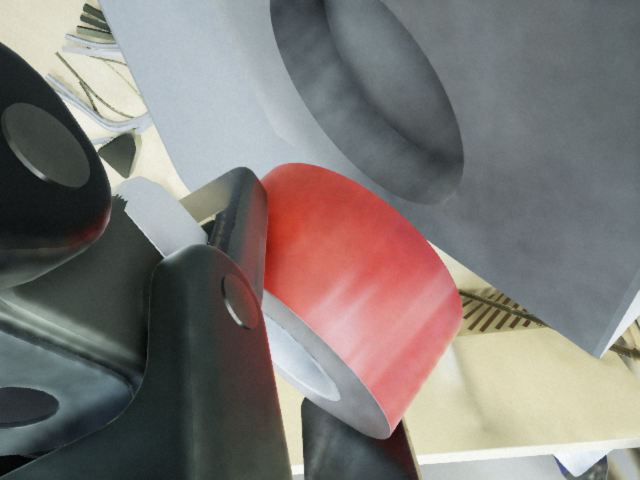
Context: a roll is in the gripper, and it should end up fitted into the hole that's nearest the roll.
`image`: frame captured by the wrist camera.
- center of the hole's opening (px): (357, 101)
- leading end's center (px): (352, 260)
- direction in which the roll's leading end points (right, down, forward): [0.62, -0.66, 0.41]
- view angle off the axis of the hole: 65°
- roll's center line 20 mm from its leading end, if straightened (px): (282, 323)
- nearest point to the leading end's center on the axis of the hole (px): (282, 161)
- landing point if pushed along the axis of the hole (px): (416, 202)
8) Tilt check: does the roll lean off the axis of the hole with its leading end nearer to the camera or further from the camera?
further
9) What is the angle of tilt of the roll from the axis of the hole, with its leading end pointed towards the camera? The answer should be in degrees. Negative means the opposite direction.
-15
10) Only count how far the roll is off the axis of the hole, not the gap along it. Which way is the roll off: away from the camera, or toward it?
away
